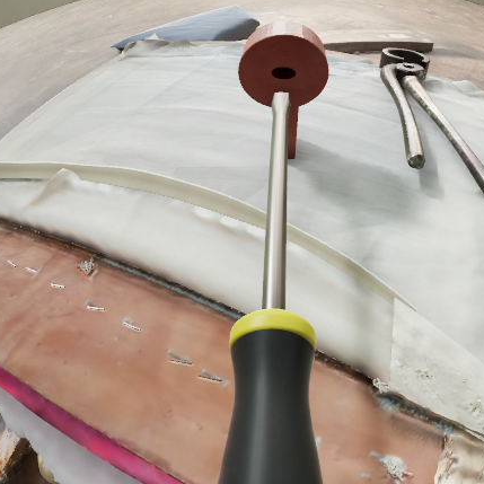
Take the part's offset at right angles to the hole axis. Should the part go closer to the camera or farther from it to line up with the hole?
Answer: Closer
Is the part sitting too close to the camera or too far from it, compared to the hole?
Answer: Too far
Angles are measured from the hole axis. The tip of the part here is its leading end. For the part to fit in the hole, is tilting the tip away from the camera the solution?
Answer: Yes
